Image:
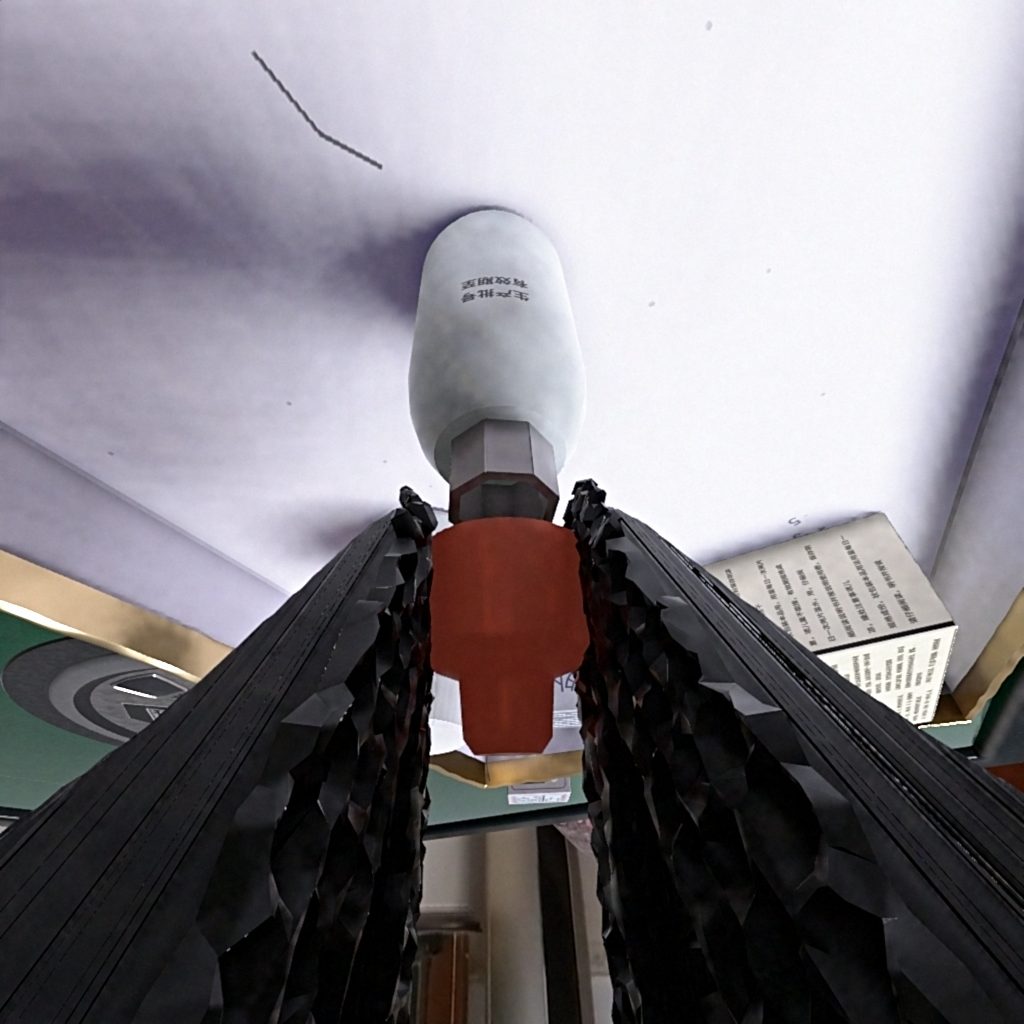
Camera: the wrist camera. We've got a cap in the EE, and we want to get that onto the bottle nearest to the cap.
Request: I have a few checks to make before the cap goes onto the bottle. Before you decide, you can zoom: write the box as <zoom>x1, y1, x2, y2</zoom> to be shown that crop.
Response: <zoom>230, 400, 670, 840</zoom>
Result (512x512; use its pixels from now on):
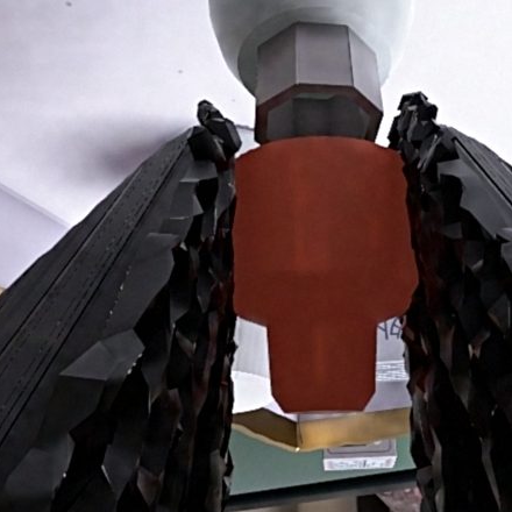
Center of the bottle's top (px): [317, 127]
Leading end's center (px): [319, 179]
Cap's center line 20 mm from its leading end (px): [323, 398]
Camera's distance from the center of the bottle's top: 6.2 cm

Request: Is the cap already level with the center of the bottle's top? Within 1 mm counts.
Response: No
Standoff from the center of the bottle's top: 6.5 mm
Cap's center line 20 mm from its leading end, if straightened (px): [325, 389]
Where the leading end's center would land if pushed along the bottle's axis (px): [317, 129]

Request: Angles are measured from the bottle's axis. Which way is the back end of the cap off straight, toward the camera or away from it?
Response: Away from the camera, by 11°.

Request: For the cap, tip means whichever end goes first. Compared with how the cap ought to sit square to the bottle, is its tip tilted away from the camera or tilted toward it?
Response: Toward it

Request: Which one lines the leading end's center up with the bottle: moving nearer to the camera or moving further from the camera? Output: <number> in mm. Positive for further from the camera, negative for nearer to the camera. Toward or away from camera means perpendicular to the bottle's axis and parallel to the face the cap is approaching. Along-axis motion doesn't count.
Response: -0.2

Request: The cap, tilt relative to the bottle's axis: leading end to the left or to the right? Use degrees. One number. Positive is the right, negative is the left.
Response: 1
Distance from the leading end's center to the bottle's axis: 0.2 mm
